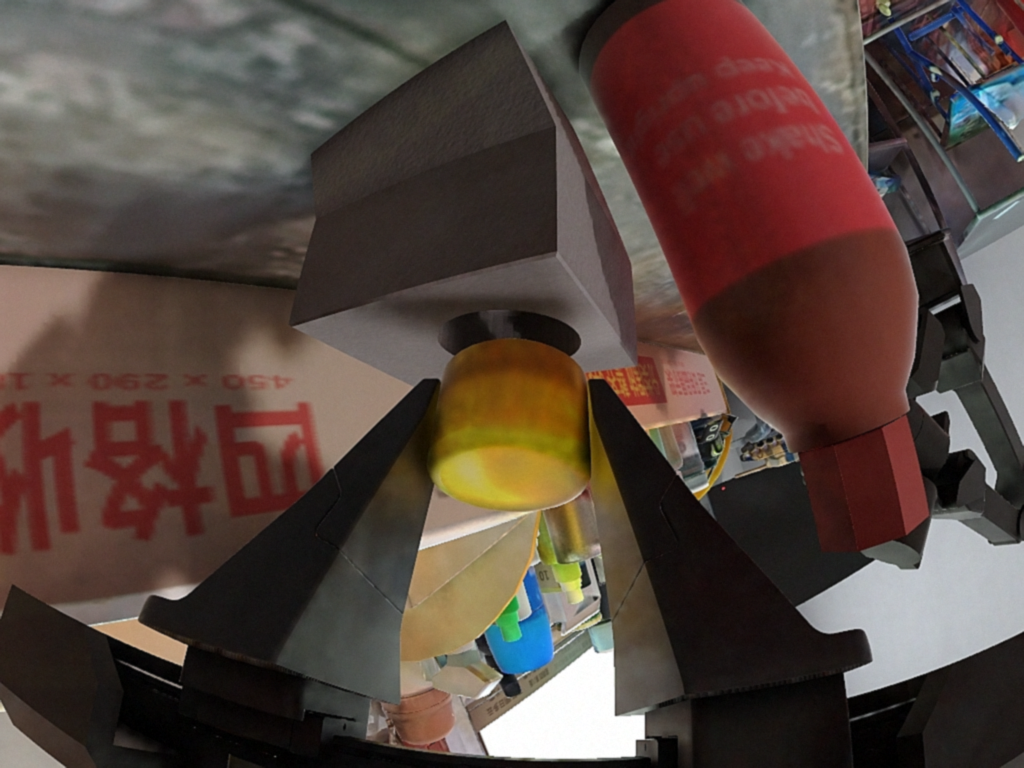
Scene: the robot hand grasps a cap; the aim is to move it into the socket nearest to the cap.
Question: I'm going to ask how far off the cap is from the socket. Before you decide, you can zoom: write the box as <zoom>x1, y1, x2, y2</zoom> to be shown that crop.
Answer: <zoom>360, 280, 640, 560</zoom>
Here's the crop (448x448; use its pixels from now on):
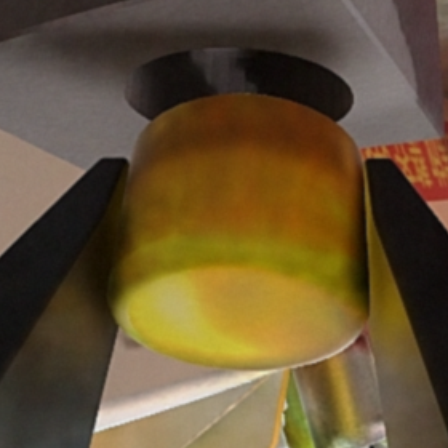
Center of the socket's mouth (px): (238, 100)
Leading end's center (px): (247, 163)
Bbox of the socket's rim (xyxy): [123, 47, 353, 140]
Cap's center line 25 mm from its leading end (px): (237, 315)
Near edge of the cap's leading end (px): (253, 85)
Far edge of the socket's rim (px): (237, 140)
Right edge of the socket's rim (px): (352, 105)
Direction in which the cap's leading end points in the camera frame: [0.06, -0.78, 0.62]
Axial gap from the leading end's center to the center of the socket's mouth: 0.0102 m
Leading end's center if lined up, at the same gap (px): (235, 163)
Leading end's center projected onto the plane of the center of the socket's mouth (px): (250, 100)
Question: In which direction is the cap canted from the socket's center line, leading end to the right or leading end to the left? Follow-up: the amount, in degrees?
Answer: Right, 1°
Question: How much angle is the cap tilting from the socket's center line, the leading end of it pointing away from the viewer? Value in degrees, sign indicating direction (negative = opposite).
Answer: +20
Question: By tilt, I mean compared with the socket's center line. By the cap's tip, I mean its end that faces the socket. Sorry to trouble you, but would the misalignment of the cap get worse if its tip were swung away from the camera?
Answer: Yes
